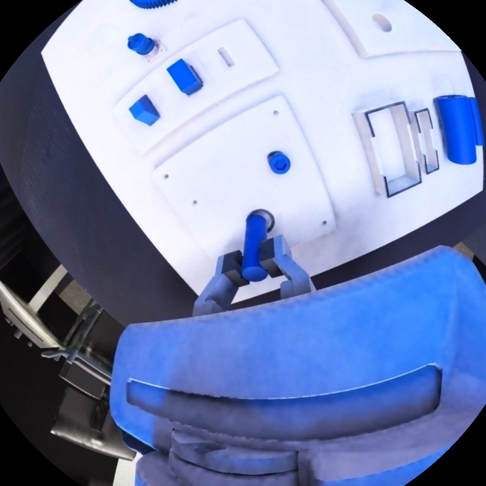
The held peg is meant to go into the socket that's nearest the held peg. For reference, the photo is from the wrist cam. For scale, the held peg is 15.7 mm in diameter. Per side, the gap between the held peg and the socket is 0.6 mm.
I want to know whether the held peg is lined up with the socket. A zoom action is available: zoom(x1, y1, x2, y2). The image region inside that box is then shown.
zoom(210, 180, 310, 280)
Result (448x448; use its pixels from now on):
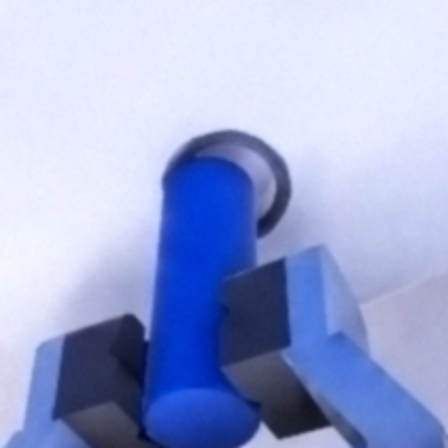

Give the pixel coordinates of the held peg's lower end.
(209, 192)

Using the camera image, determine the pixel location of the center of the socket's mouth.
(226, 189)

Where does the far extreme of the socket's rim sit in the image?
(226, 233)

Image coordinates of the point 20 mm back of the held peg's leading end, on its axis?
(206, 272)

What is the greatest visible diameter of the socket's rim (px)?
99

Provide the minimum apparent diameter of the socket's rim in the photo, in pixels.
89

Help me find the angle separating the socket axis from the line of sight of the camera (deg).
27

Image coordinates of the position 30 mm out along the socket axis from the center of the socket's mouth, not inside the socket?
(228, 283)

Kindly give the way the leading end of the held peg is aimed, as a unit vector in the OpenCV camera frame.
[0.07, -0.69, 0.72]

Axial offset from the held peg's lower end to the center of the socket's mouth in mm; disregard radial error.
2 mm

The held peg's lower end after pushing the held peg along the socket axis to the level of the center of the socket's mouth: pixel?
(209, 187)

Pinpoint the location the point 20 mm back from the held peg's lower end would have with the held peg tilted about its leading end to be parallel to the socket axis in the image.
(208, 252)

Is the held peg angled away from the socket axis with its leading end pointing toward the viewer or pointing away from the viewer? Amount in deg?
11° toward

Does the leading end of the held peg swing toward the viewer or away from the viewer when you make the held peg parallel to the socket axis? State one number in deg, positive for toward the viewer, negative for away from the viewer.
-11

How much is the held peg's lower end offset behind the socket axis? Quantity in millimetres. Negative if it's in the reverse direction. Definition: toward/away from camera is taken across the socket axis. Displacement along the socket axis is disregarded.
0
